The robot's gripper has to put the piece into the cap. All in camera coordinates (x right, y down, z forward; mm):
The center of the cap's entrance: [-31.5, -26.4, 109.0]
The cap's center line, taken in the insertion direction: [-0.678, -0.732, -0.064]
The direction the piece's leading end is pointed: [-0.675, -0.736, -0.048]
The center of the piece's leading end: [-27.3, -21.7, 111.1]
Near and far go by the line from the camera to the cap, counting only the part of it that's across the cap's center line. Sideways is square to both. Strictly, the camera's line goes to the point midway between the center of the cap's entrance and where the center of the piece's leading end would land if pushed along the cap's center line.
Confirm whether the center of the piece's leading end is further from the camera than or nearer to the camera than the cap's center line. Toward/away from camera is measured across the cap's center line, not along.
Further
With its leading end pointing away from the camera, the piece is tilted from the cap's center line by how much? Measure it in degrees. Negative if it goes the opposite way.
0.9
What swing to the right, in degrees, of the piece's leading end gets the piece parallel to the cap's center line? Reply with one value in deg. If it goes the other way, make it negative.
-0.3
